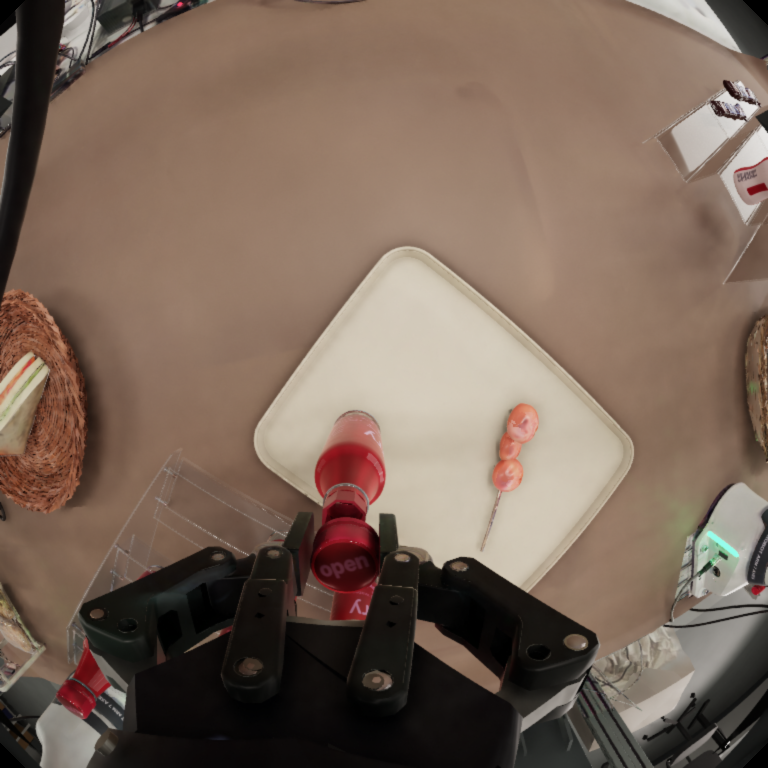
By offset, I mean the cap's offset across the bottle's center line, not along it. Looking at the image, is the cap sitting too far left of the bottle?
No
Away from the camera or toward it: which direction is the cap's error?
Toward the camera.
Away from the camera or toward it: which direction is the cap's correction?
Away from the camera.
